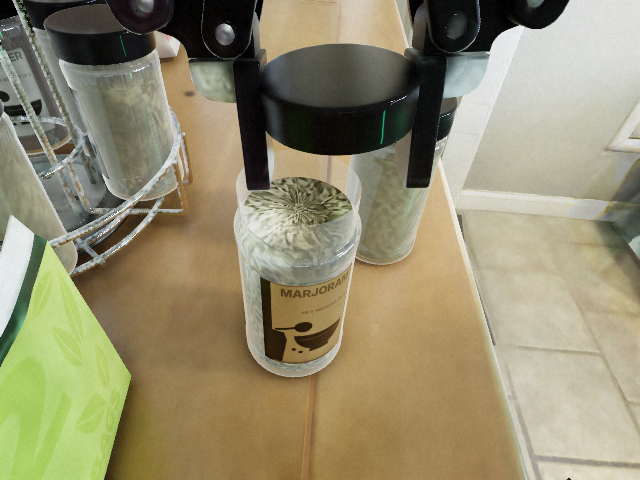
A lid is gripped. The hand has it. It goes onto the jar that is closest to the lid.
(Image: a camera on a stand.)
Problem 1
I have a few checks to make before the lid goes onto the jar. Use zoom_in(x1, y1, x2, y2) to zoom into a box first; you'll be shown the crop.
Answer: zoom_in(150, 0, 450, 300)
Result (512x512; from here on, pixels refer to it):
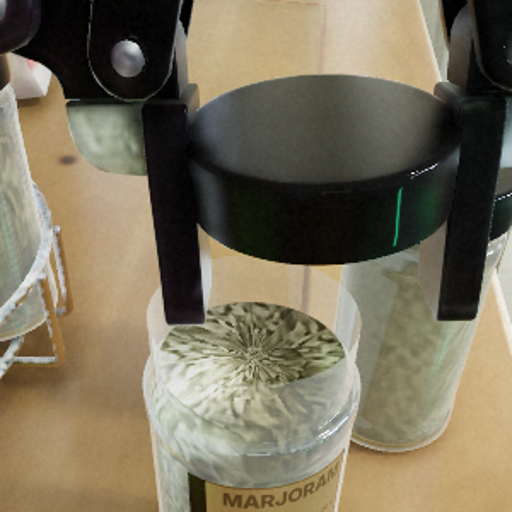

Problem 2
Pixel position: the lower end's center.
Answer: (321, 195)

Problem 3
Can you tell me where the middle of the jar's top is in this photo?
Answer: (253, 357)

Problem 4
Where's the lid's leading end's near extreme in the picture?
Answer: (321, 267)

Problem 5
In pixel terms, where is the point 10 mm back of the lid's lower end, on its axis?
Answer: (321, 137)

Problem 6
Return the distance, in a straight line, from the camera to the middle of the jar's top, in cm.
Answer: 13.9 cm

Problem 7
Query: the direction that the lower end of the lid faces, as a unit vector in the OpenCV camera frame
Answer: [0.04, 0.71, 0.70]

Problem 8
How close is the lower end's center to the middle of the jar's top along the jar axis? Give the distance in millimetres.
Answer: 32 mm

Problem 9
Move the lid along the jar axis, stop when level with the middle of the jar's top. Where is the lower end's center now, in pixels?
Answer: (306, 341)

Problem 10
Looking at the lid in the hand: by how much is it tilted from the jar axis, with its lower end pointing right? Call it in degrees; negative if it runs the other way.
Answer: +6

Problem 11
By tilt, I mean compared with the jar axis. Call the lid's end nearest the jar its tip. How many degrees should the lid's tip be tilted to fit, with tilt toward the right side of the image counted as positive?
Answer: -6°

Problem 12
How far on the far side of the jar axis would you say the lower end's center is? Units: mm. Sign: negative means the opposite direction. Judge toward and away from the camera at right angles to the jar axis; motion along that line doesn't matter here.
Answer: +6

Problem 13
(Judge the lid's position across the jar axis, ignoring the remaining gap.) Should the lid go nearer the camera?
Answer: Yes
